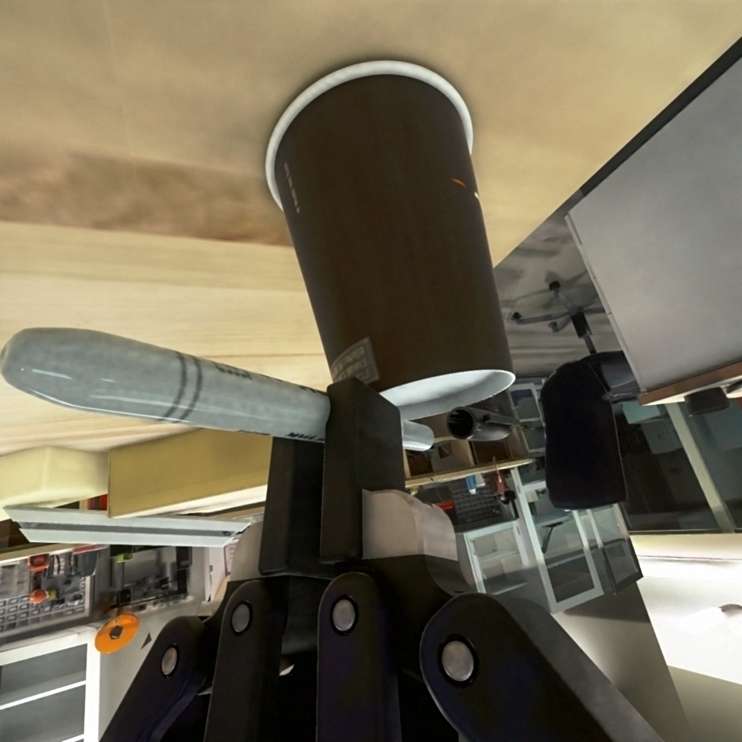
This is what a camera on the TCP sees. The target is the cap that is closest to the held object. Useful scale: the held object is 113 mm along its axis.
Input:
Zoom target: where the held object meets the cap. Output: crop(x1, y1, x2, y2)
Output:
crop(370, 380, 490, 500)
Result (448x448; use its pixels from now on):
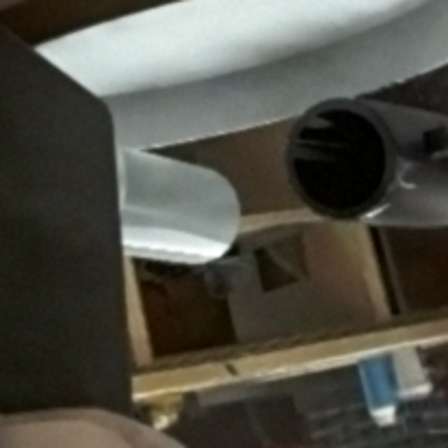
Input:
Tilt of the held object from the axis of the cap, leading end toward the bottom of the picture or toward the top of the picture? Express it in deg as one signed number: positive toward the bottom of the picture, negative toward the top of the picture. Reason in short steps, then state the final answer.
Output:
Leading end at [195, 214]
10 mm back along its center line: [148, 205]
If it were straight, that would be at [137, 212]
The difference has a component of 7.6 px toward the top of the picture
At about 11.48 px/mm, that's 7.6 / 11.48 = 0.7 mm
Its rear end leans asin(0.7 / 10) = 4° that way, so its leading end points toward the bottom of the picture
Answer: 4
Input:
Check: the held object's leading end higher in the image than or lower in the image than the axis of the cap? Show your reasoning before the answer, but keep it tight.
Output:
Leading end at [195, 214], cap at [338, 158]
Gap along the axis ≈ 20.7 mm
Pushed straight in, it lands at [297, 219]
Its miss has a component of 64.5 px toward the bottom of the picture
Scale that way ≈ 9.71 px/mm
Offset = 64.5 / 9.71 = 6.6 mm
Answer: Lower
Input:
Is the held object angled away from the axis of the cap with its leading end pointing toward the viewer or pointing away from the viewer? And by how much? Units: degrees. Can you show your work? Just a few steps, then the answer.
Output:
Leading end at [195, 214]
10 mm back along its center line: [148, 205]
If it were straight, that would be at [137, 212]
The difference has a component of 9.9 px toward the viewer
At about 9.62 px/mm, that's 9.9 / 9.62 = 1.0 mm
Its rear end leans asin(1.0 / 10) = 6° that way, so its leading end points away from the viewer
Answer: Away, 6°
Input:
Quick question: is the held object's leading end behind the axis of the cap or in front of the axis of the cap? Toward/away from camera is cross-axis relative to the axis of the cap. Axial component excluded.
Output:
Behind
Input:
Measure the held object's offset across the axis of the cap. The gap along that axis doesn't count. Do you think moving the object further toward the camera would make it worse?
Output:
No
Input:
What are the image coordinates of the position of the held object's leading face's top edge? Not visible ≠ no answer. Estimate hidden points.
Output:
[200, 166]
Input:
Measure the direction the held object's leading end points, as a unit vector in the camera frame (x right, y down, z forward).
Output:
[0.52, 0.22, 0.82]
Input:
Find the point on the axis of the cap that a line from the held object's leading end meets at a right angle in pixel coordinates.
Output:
[240, 146]
